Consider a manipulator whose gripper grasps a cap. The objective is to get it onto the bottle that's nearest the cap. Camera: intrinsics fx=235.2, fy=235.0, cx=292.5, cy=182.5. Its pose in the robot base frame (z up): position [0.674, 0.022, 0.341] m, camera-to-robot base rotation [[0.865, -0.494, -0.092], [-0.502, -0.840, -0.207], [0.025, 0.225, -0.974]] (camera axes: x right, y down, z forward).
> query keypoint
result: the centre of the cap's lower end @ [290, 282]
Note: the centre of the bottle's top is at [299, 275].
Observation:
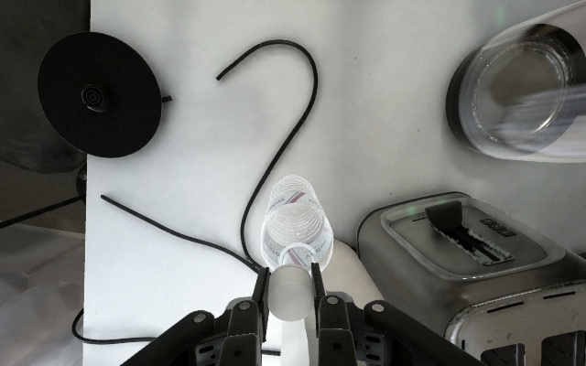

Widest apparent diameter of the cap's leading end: 43 px
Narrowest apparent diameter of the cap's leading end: 37 px
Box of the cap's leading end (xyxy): [268, 263, 311, 301]
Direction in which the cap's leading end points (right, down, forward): [-0.02, -0.23, 0.97]
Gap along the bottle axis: 4 mm
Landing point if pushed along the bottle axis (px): [290, 279]
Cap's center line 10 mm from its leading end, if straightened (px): [290, 293]

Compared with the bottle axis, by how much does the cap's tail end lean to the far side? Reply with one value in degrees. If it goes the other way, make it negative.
0

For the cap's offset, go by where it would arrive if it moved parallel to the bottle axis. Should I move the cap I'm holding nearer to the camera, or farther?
I should move it nearer.

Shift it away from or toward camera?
Toward

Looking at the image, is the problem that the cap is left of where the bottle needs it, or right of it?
It's left of it.

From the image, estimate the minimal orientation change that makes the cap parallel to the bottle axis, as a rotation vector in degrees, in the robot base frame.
[0, 0, 0]

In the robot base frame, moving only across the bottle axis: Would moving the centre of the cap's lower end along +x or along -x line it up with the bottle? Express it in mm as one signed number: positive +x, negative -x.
6

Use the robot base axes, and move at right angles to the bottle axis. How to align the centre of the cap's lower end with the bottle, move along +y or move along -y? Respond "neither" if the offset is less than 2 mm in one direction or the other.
neither
